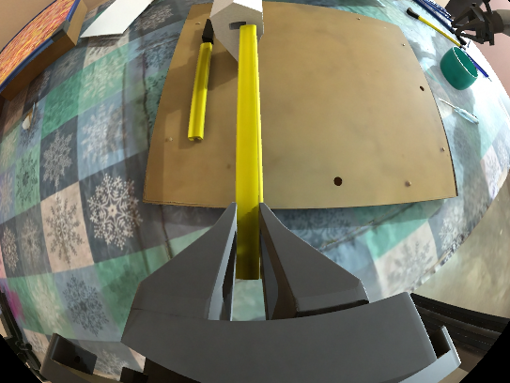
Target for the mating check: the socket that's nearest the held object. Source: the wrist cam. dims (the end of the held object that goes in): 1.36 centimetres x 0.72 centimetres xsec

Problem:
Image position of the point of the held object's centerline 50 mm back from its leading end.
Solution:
(247, 73)
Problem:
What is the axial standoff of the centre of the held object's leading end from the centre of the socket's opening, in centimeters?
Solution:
0.26 cm
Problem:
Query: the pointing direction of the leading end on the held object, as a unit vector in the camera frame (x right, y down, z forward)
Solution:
[0.00, -0.97, 0.24]
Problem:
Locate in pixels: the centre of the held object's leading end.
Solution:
(248, 27)
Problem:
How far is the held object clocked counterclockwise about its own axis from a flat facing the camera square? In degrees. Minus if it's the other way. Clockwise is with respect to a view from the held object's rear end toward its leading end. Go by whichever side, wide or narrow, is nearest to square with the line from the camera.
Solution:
6
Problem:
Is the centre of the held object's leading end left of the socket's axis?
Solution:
no
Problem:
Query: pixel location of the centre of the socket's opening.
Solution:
(237, 25)
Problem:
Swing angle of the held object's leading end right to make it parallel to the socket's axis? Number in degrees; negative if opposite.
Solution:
1
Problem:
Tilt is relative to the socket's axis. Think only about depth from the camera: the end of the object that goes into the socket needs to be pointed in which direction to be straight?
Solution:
Away from the camera
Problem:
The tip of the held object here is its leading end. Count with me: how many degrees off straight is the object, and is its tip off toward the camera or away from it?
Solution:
3 degrees, toward the camera.
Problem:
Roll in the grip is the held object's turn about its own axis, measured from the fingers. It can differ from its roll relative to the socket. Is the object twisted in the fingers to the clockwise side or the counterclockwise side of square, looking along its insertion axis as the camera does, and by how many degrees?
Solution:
the counterclockwise side, 7 degrees
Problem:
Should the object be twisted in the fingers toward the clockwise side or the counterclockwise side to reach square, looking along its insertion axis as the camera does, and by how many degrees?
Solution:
the clockwise side, 7 degrees
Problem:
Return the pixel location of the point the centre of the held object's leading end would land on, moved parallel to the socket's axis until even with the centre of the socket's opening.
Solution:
(248, 25)
